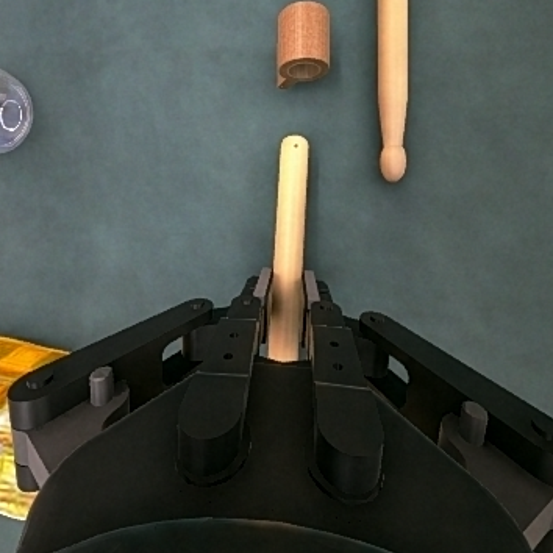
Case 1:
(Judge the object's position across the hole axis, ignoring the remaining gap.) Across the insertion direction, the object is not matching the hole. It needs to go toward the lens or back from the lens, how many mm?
Toward the lens, 6 mm.
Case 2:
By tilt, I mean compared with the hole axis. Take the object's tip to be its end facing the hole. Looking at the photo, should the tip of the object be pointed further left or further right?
It should be pointed further left.
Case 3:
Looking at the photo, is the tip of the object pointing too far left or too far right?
It's pointing too far right.
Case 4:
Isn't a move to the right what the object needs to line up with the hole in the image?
Yes
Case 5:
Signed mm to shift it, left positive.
-5 mm
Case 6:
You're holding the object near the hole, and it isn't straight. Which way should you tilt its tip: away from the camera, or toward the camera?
toward
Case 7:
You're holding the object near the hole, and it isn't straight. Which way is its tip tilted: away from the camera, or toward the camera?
away
